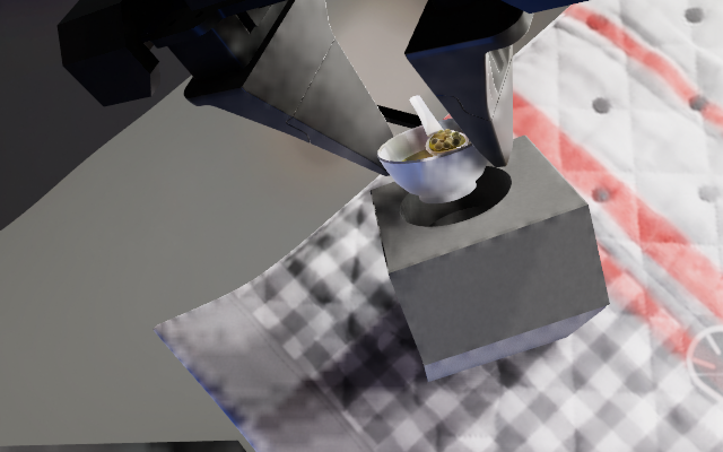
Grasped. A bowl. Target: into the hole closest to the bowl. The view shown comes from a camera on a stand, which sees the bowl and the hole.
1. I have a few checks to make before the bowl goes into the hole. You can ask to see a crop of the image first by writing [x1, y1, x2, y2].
[350, 60, 550, 260]
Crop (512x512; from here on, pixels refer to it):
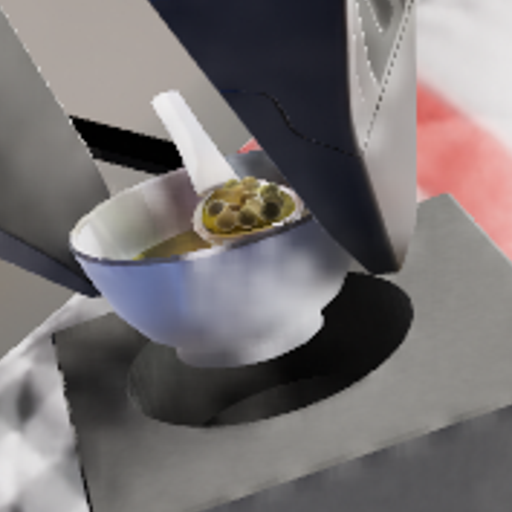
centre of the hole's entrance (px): (266, 344)
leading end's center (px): (249, 335)
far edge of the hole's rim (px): (247, 286)
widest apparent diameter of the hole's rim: 299 px
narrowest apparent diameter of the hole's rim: 133 px
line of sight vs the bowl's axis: 69°
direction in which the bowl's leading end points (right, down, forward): [0.28, 0.88, 0.38]
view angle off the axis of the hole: 63°
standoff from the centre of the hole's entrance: 3 mm
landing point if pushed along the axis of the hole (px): (255, 353)
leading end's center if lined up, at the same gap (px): (260, 326)

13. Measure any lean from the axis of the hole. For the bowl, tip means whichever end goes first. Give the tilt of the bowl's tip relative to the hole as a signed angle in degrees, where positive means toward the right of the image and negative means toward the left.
-3°

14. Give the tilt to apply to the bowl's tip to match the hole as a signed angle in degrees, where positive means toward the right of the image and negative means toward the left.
+3°

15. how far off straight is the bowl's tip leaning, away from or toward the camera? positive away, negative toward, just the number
-5°

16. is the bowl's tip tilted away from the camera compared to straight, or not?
no
